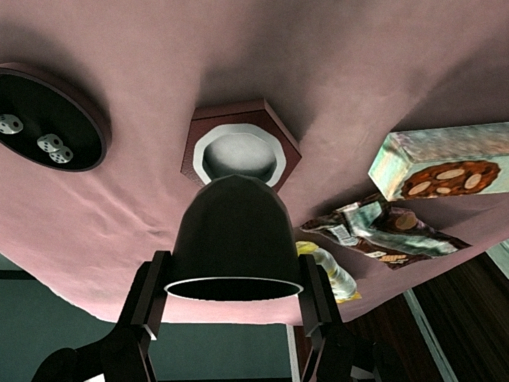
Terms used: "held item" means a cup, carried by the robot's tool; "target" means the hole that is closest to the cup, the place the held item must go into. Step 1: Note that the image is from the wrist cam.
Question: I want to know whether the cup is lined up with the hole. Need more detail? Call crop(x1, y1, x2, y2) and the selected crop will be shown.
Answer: crop(50, 70, 320, 340)
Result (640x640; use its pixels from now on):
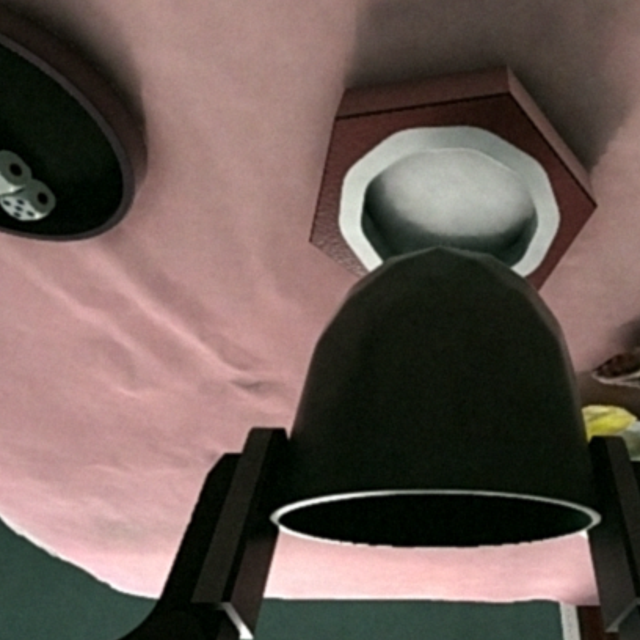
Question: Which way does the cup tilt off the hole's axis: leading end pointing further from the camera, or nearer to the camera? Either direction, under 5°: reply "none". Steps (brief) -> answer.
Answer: If it were straight, the cup would be seen about 46° from end-on
It's seen about 56° from end-on
Its rear end leans 56 - 46 = 10° further from the camera, so its leading end points nearer to the camera
Answer: Nearer
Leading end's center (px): (447, 290)
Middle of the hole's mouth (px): (449, 225)
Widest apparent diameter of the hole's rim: 177 px
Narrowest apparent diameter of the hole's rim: 138 px
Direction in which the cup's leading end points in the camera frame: [-0.01, -0.83, 0.56]
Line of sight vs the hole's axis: 39°
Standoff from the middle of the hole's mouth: 30.6 mm
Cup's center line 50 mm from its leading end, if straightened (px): (441, 436)
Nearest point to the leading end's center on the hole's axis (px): (447, 287)
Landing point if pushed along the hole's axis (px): (449, 228)
